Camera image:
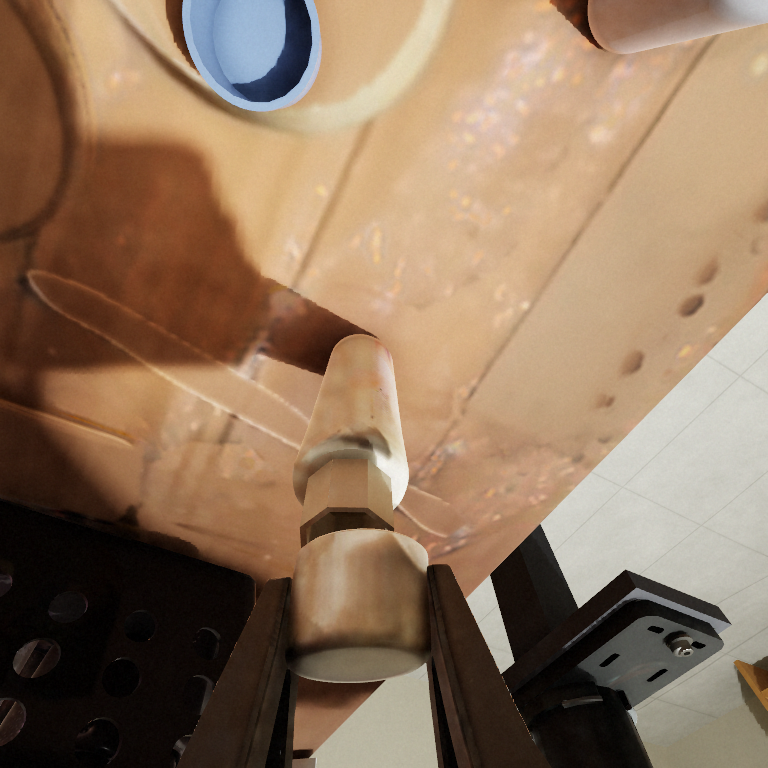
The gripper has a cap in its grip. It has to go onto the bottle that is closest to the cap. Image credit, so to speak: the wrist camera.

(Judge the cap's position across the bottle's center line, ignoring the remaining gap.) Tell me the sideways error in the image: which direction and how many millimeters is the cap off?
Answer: Right, 3 mm
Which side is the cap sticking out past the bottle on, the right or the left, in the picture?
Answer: right
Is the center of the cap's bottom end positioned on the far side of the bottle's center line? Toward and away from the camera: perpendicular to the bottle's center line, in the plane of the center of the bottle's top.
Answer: No
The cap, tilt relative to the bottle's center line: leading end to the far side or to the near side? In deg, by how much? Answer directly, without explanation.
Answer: Near side, 15.9°
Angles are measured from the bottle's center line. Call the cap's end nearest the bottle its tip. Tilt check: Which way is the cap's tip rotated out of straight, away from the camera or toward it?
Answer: The tip is rotated 15.9° toward the camera.
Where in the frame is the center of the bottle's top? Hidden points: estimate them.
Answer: [346, 541]
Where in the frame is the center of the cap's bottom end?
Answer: [362, 556]
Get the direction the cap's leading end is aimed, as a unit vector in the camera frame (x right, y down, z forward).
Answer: [-0.01, -0.71, 0.71]
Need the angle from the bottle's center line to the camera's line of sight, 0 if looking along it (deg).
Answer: 49.0°
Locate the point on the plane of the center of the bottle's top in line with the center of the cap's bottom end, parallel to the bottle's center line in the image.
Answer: [362, 533]
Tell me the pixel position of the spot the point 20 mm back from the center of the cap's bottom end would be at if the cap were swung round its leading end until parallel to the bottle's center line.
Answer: [360, 652]
